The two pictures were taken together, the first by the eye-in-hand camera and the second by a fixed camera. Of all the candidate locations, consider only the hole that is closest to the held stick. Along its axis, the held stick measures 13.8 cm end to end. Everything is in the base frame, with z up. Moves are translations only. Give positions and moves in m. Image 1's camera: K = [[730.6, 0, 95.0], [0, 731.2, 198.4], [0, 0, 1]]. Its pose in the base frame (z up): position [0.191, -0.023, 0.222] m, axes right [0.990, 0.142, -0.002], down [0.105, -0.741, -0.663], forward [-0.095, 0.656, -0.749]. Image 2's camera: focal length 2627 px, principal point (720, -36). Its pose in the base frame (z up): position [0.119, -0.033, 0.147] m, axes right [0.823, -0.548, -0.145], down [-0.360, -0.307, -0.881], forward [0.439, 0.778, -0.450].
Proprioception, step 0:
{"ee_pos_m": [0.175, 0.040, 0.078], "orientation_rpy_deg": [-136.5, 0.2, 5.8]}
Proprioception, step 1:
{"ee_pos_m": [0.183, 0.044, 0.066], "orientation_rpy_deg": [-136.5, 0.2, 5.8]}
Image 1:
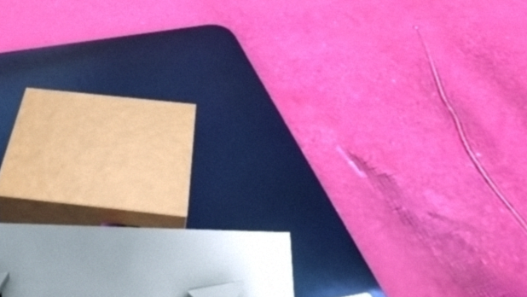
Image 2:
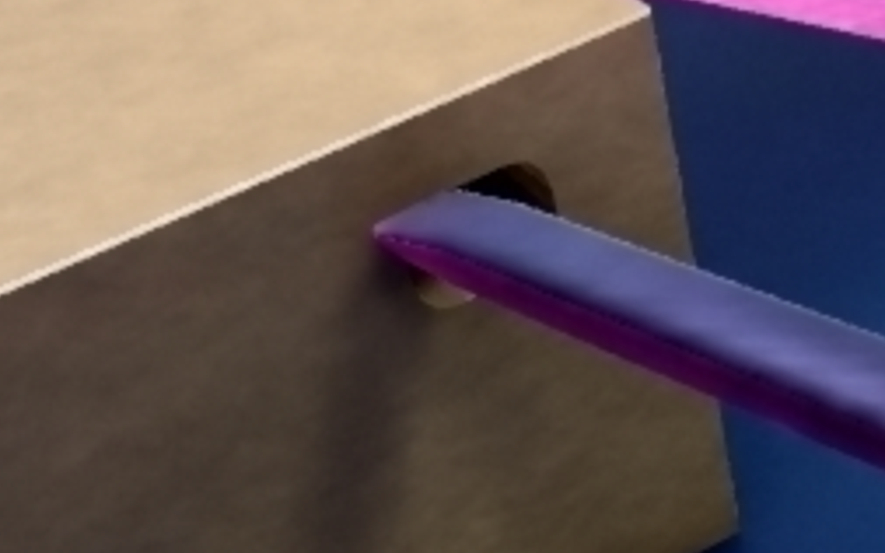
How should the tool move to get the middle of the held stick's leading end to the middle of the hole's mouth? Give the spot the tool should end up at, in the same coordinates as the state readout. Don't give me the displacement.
[0.188, 0.044, 0.061]
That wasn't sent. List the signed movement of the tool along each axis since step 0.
[0.008, 0.004, -0.012]
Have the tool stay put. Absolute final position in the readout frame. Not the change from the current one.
[0.183, 0.044, 0.066]
